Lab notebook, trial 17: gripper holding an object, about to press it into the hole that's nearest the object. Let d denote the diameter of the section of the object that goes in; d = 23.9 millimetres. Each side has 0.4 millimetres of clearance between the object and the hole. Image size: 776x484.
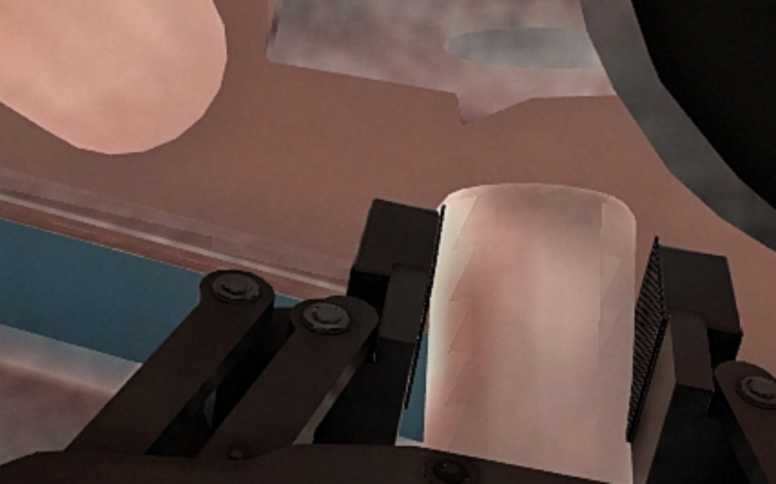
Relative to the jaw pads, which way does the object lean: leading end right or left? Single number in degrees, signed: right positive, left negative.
-7
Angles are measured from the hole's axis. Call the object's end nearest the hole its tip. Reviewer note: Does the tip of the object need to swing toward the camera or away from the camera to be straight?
The tip needs to swing 7° toward the camera.
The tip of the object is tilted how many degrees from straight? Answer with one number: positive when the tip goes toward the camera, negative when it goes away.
-7°
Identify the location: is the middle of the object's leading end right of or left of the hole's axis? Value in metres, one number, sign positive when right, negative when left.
-0.001
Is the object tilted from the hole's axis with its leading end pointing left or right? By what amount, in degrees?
Right, 1°
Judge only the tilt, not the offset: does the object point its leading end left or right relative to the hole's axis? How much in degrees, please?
Right, 1°
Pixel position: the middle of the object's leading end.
(535, 205)
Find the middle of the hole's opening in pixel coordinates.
(544, 49)
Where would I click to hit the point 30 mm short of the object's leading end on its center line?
(526, 458)
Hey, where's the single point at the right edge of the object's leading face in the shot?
(636, 208)
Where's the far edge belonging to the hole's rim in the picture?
(544, 68)
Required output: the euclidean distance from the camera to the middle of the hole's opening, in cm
19.3 cm
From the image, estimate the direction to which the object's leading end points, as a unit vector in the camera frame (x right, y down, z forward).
[0.05, -0.96, 0.26]
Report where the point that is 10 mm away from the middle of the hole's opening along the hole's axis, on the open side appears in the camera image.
(542, 130)
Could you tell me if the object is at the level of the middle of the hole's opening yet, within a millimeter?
No
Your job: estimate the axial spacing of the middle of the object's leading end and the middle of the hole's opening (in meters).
0.019 m
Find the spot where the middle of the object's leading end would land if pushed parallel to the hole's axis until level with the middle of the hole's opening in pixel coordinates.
(539, 49)
